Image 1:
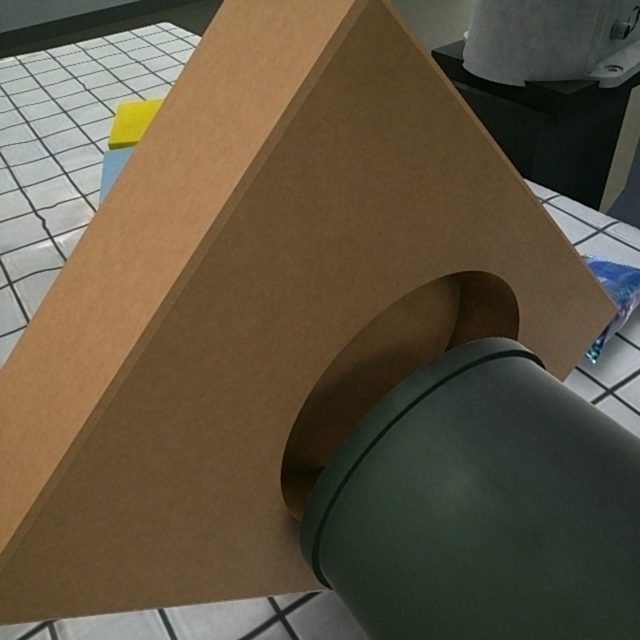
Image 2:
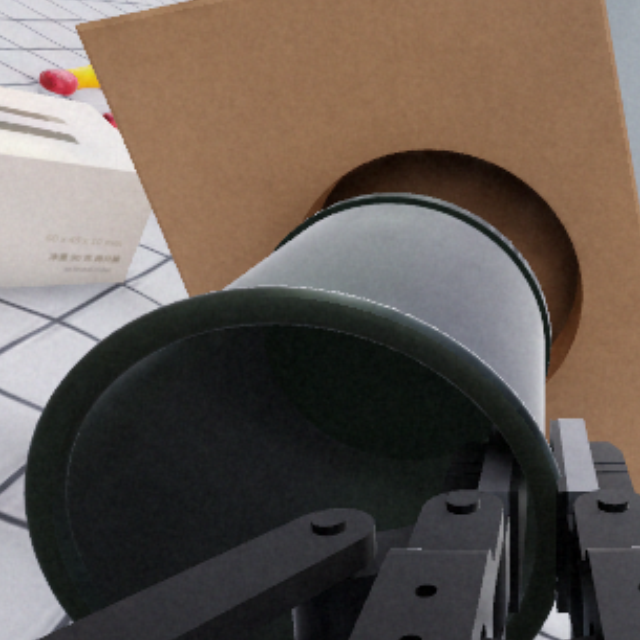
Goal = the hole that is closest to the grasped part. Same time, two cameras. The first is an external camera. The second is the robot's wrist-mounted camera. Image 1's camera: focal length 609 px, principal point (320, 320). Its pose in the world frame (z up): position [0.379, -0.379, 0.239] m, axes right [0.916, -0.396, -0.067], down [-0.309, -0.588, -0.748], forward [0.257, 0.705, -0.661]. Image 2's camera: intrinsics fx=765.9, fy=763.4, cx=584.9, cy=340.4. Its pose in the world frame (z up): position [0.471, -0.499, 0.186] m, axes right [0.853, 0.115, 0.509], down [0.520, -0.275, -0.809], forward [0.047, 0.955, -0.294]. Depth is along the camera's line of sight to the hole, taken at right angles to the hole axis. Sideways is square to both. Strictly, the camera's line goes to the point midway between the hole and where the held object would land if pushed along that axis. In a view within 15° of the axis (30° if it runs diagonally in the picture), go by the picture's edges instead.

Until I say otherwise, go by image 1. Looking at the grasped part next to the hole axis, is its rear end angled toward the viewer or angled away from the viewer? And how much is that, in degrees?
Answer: 0°
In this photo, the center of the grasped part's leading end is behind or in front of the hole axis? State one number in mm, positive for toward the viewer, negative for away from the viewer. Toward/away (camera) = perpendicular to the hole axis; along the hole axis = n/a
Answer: -8.8
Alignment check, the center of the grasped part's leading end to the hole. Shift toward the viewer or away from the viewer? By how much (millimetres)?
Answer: toward, 8.8 mm
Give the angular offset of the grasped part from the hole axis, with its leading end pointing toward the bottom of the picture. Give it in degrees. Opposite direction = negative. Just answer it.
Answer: -1
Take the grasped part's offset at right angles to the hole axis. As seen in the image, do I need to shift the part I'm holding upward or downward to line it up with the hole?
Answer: upward
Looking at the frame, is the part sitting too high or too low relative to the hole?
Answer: Too low
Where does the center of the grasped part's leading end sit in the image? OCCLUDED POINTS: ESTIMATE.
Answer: (425, 463)
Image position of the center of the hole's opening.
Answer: (411, 409)
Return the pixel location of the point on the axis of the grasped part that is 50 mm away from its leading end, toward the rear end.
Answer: (576, 614)
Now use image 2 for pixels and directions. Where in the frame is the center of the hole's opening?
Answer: (437, 297)
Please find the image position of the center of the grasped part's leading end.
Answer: (405, 337)
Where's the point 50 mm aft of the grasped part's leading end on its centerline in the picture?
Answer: (367, 418)
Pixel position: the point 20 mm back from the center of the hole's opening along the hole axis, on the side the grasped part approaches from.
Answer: (429, 321)
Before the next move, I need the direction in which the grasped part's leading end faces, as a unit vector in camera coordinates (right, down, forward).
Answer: [-0.05, -0.37, 0.93]
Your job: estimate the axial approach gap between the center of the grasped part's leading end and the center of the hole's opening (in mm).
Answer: 9.7 mm
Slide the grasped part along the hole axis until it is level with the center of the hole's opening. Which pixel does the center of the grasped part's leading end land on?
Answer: (410, 325)
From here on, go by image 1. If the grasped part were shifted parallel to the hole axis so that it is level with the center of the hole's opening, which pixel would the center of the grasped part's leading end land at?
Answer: (402, 441)
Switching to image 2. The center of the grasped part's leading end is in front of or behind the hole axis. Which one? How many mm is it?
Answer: behind, 11.3 mm
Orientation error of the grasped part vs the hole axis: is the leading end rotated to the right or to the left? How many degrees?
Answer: right, 1°
